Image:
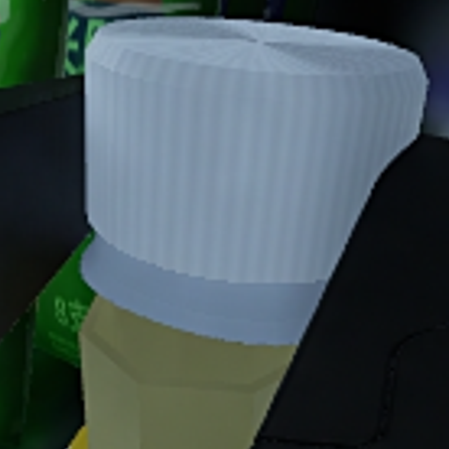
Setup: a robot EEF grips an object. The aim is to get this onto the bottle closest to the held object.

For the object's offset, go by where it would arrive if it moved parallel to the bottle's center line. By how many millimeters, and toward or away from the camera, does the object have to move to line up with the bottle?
4.3 mm toward the camera.
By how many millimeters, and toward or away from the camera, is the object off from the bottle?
4.3 mm away from the camera.
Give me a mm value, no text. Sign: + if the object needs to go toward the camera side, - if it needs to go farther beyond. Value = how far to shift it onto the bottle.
4.3
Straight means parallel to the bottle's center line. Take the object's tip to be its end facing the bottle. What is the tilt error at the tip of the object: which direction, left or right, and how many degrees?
Left, 3°
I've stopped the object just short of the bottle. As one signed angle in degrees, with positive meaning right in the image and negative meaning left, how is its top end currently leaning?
3°
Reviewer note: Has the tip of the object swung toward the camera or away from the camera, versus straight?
The tip has swung 3° toward the camera.
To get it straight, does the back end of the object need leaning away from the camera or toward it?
Toward the camera
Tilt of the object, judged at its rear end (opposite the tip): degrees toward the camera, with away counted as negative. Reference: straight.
-3°
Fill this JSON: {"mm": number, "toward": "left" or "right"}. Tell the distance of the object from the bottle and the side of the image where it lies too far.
{"mm": 3.3, "toward": "right"}
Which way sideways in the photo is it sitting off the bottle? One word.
right
